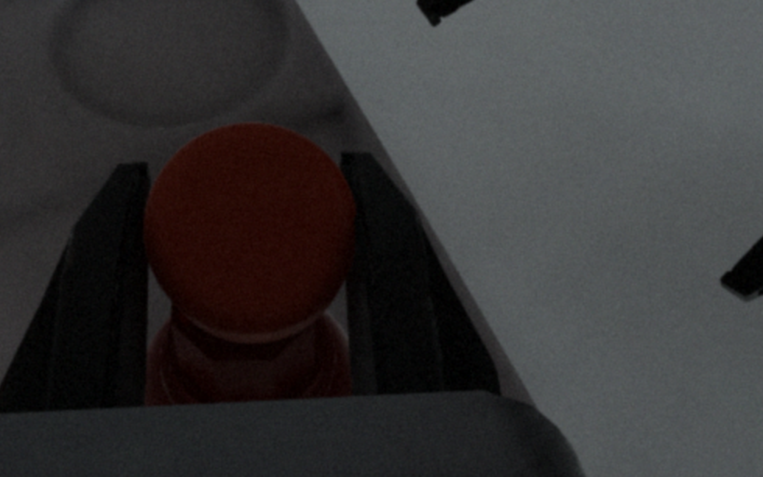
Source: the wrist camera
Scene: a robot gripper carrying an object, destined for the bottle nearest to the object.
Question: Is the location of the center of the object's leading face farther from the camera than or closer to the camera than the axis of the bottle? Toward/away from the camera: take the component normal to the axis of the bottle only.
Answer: Farther

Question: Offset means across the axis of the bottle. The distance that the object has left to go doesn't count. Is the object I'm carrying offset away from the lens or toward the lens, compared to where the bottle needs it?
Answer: It's offset away from the lens.

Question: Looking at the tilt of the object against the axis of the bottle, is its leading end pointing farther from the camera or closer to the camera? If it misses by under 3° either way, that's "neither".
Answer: Farther

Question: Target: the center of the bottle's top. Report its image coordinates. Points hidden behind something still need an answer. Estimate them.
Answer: (243, 294)

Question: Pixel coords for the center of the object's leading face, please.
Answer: (252, 245)

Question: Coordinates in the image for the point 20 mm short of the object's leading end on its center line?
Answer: (250, 222)

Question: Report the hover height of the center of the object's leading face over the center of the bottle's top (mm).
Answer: 10 mm

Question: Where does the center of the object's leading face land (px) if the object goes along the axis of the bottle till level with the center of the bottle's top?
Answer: (254, 277)

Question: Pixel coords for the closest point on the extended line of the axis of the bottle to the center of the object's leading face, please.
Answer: (241, 262)
